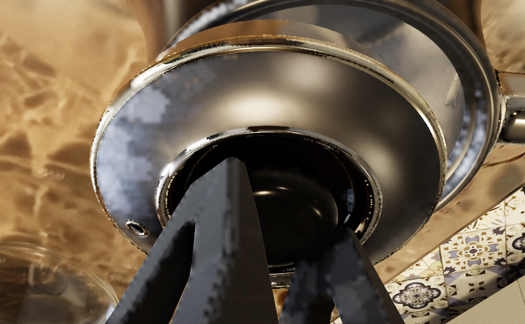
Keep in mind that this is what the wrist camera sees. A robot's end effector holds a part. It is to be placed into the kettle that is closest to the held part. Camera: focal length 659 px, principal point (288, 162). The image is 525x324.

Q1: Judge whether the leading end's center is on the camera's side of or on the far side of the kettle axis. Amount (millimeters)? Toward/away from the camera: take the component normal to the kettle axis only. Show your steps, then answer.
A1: Leading end at (270, 142), kettle at (319, 142)
Gap along the axis ≈ 7.8 mm
Pushed straight in, it lands at (270, 121)
Its miss has a component of 23.5 px towards the camera
Scale that way ≈ 2.93 px/mm
Offset = 23.5 / 2.93 = 8.0 mm
=> camera's side, 8.0 mm

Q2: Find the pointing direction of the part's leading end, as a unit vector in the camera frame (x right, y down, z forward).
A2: [-0.01, -0.70, 0.71]

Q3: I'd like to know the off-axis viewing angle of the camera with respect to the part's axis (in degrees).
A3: 43°

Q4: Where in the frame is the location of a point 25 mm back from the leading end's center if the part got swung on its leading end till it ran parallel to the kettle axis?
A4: (269, 221)

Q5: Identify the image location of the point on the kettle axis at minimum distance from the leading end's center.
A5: (321, 163)
